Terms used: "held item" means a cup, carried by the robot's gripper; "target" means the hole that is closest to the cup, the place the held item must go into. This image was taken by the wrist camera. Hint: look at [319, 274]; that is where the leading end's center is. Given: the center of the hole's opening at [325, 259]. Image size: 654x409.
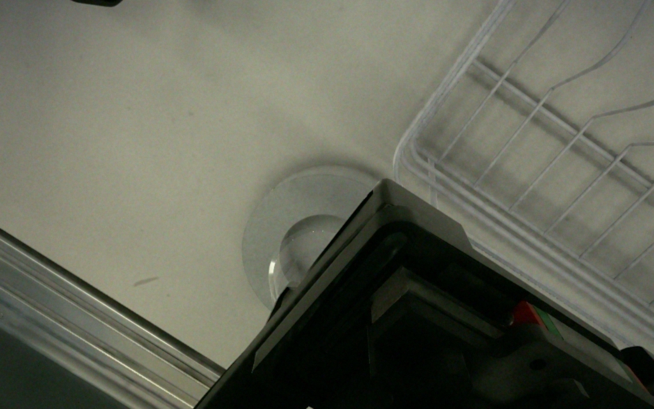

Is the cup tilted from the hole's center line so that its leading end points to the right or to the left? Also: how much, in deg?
Left, 12 degrees
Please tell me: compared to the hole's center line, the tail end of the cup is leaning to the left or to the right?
Right
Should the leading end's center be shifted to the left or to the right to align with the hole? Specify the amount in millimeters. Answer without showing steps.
0 mm
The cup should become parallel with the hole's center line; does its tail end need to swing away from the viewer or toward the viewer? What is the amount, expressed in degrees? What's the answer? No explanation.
Away, 5 degrees
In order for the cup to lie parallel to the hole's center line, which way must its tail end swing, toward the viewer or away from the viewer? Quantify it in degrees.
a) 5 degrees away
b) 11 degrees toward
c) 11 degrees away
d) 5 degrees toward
a
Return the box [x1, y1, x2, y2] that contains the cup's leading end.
[268, 226, 369, 319]
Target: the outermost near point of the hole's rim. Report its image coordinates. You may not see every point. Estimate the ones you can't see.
[337, 216]
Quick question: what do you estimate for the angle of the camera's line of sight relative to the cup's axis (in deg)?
26 degrees
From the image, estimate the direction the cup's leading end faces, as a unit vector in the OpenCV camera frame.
[-0.12, -0.25, 0.96]
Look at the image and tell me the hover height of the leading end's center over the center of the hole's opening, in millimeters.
24 mm
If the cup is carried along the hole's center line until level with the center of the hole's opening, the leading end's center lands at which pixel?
[324, 259]
